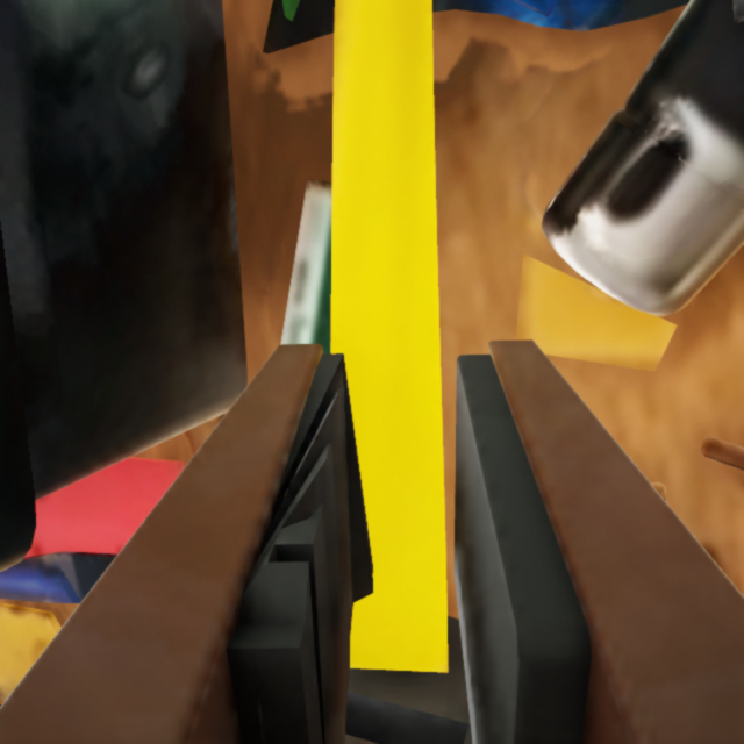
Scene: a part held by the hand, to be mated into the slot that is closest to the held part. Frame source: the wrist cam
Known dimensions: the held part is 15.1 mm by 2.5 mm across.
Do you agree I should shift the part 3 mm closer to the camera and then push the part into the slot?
No. Swing the part's rear end 5 degrees left, pivoting on its leading end. Roll it 18 degrees clockwise, as seen from its rear end. Then make that move, and slide it straight in.
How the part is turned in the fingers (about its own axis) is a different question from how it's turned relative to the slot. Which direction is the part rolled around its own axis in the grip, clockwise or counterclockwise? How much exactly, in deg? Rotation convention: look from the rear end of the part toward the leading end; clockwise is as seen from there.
1 degree clockwise
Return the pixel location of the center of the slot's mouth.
(392, 724)
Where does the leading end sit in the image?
(387, 661)
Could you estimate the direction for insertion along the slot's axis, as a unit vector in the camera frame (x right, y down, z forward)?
[0.10, 0.90, 0.42]
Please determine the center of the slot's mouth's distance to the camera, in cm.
9.4 cm
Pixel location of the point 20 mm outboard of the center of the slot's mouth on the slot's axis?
(377, 607)
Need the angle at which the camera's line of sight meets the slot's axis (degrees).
37
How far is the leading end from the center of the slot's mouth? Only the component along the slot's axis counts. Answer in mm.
7 mm
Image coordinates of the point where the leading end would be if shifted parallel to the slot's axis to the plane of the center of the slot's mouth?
(392, 701)
